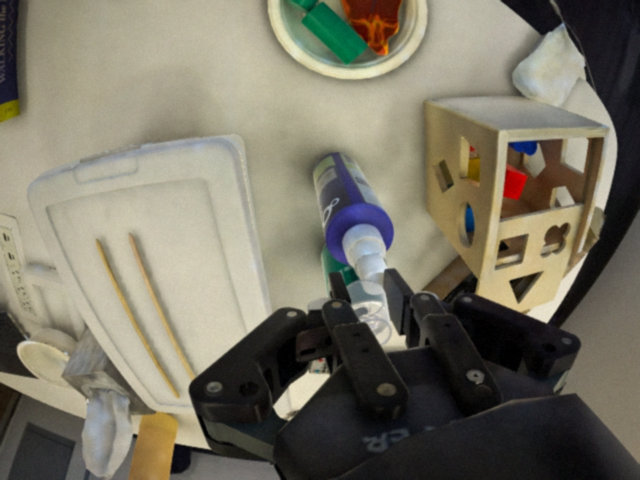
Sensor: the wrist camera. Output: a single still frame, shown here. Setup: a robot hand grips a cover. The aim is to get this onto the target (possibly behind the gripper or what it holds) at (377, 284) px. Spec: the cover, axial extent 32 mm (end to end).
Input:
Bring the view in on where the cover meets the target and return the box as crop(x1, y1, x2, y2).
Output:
crop(310, 240, 430, 360)
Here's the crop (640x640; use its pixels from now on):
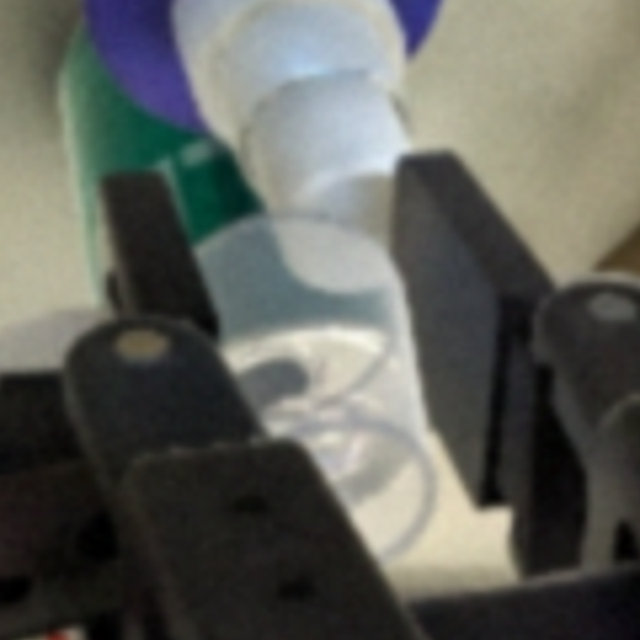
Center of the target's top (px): (360, 236)
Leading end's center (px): (281, 317)
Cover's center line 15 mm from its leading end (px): (305, 400)
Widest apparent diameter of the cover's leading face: 249 px
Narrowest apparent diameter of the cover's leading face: 204 px
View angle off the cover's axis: 34 degrees
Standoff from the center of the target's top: 11 mm
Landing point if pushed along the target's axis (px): (262, 250)

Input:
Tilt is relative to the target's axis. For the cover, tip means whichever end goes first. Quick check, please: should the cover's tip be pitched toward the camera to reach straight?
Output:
Yes

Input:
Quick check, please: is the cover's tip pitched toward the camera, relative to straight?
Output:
No
